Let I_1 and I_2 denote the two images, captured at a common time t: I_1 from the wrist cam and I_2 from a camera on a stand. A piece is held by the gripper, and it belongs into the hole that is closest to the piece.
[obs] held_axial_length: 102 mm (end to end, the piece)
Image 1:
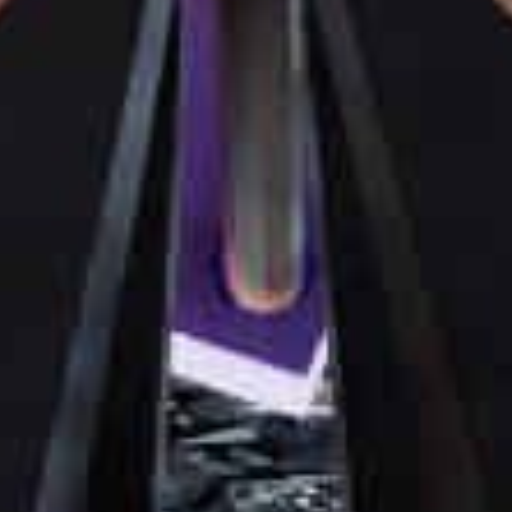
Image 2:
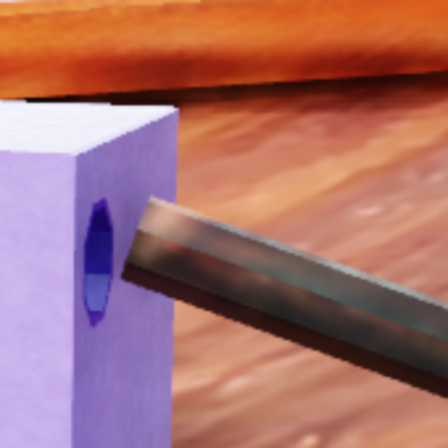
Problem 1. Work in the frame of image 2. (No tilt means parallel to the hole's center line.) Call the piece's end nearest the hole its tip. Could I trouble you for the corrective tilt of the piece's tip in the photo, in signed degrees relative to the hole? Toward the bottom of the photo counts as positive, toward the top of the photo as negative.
+17°
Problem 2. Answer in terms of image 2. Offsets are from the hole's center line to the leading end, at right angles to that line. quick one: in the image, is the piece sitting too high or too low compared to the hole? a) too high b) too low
a
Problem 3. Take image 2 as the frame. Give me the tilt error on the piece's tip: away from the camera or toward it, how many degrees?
Toward the camera, 11°
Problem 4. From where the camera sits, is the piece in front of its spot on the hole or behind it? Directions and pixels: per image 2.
in front
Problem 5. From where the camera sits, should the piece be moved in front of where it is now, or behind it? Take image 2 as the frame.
behind
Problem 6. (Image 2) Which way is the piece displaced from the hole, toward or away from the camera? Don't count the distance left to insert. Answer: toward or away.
toward
